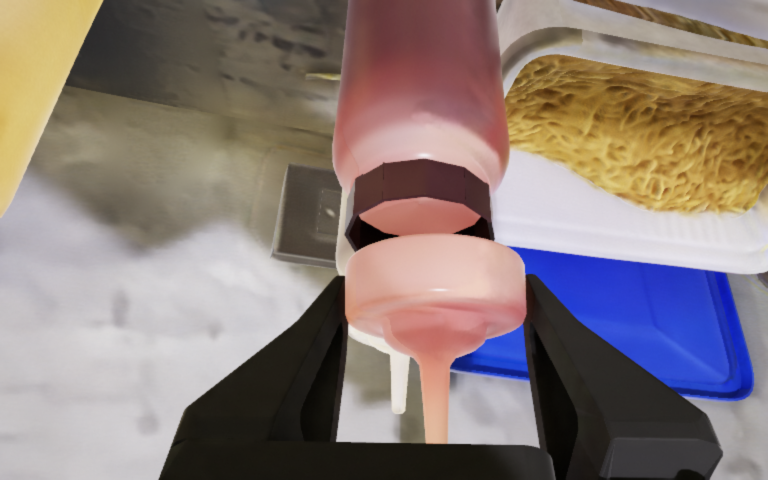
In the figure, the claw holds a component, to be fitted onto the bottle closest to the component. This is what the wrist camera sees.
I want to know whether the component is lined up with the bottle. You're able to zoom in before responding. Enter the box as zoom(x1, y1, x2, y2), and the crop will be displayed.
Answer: zoom(210, 60, 620, 470)
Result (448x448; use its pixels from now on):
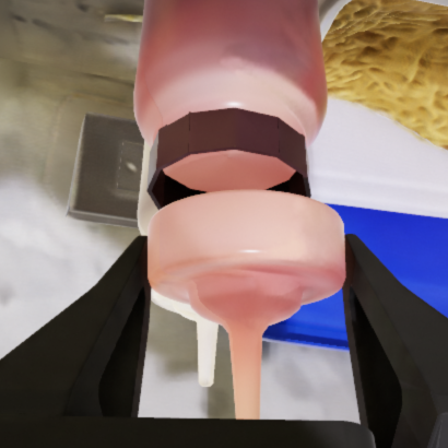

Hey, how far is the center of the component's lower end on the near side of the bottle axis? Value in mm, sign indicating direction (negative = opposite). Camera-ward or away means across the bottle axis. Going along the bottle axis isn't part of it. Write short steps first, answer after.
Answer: Leading end at (244, 228), bottle at (228, 194)
Gap along the axis ≈ 17.4 mm
Pushed straight on, it lands at (243, 175)
Its miss has a component of 18.9 px to the near side
Scale that way ≈ 1.75 px/mm
Offset = 18.9 / 1.75 = 10.8 mm
=> 10.8

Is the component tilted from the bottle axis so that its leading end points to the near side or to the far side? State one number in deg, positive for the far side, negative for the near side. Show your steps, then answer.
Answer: If it were straight, the component would be seen about 62° from end-on
It's seen about 70° from end-on
Its tail end leans 70 - 62 = 8° to the far side, so its leading end points to the near side
=> -8

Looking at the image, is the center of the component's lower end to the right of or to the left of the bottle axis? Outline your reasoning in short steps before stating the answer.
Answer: Leading end at (244, 228), bottle at (228, 194)
Gap along the axis ≈ 17.4 mm
Pushed straight on, it lands at (243, 175)
Its miss has a component of 15.0 px right
Scale that way ≈ 3.35 px/mm
Offset = 15.0 / 3.35 = 4.5 mm
=> right

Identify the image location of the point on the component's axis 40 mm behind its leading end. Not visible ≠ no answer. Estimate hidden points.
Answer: (247, 376)

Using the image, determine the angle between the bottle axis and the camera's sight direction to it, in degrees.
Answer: 59°

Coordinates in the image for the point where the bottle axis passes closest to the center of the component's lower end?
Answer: (228, 245)

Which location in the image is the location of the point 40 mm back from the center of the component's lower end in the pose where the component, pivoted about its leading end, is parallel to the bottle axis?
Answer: (246, 372)
